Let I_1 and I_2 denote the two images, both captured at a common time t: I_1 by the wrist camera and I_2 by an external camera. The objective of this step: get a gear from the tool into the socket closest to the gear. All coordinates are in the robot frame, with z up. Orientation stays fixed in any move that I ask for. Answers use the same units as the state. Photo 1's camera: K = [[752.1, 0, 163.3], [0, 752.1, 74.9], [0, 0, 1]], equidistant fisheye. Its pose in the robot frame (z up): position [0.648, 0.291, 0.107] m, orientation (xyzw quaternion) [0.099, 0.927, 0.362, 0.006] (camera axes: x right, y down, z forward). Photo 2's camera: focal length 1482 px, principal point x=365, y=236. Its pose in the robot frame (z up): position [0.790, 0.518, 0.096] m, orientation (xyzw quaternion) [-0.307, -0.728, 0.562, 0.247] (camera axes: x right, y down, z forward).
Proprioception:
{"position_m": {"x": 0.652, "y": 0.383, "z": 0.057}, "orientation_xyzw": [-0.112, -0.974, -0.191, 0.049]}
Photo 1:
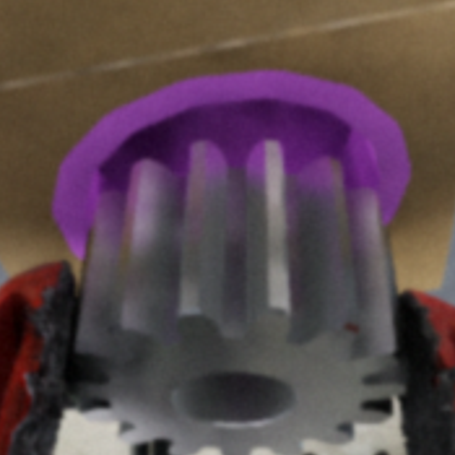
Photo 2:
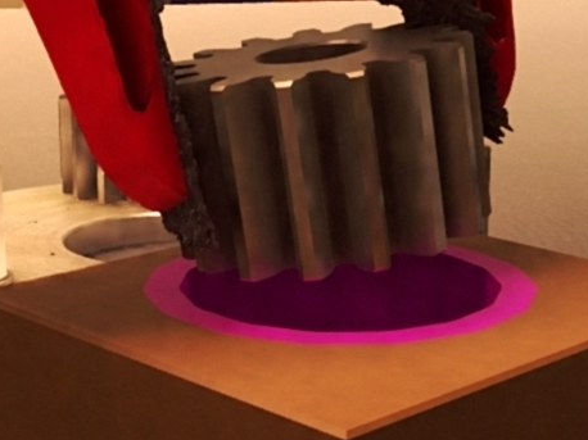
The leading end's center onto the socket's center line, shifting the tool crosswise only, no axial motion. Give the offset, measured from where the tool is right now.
{"x": 0.000, "y": 0.001, "z": 0.000}
